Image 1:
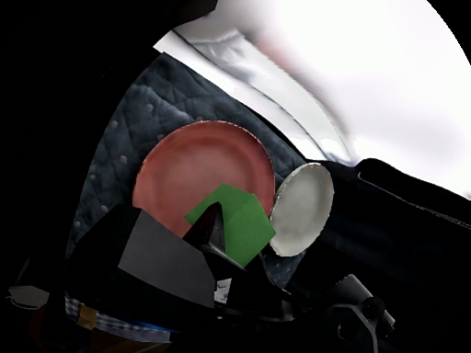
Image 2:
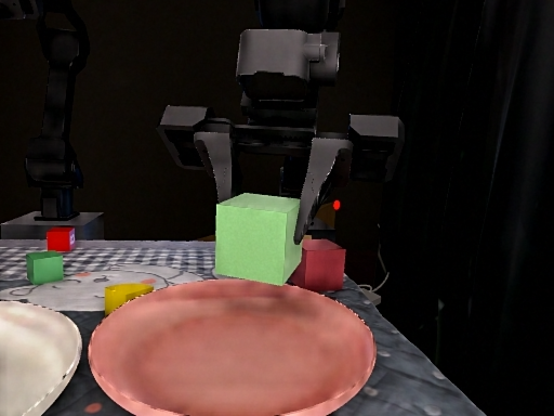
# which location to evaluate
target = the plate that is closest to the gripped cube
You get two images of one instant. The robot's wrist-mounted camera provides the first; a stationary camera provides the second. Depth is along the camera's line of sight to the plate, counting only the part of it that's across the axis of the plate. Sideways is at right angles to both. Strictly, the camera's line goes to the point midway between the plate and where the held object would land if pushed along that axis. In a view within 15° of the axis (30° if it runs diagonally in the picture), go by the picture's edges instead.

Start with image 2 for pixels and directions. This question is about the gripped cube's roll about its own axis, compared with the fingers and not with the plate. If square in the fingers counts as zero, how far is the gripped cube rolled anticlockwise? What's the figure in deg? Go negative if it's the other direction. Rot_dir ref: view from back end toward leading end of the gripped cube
-9
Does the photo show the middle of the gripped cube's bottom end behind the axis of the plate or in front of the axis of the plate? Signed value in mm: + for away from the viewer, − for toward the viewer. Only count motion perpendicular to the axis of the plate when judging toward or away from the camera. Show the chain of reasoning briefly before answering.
Image 2: leading end at [260, 267], plate at [238, 324]
Image 1: leading end at [217, 216], plate at [215, 202]
Let g be the gap along the axis, d the offset away from image 2's camera, and s the offset to the right in image 2
s ≈ 14.4 mm
In image 2 it looks 40.9 mm out along the axis: 0.9 g + 0.44 d - 0.01 s = 40.9
In image 1 it looks 9.7 mm across the axis (down is positive): 0.99 d + 0.14 s = 9.7
Solving: g = 41.8 mm, d = 7.8 mm
Final answer: 7.8
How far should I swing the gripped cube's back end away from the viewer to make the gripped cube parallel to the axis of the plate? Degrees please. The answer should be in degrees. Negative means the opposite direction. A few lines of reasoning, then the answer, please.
If it were straight, the gripped cube would be seen about 72° from end-on
It's seen about 68° from end-on
Its back end leans 72 - 68 = 4° toward the viewer, so its leading end points away from the viewer
Final answer: 4
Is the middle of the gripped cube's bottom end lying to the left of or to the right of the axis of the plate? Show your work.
Leading end at [260, 267], plate at [238, 324]
Gap along the axis ≈ 42.0 mm
Pushed straight in, it lands at [257, 320]
Its miss has a component of 19.3 px to the right
Scale that way ≈ 1.34 px/mm
Offset = 19.3 / 1.34 = 14.4 mm
Final answer: right
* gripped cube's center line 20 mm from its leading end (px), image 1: [227, 224]
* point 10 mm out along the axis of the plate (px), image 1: [218, 205]
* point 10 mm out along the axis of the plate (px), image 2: [238, 312]
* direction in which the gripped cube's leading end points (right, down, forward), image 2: [-0.05, 0.97, 0.22]
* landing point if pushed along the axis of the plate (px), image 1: [202, 202]
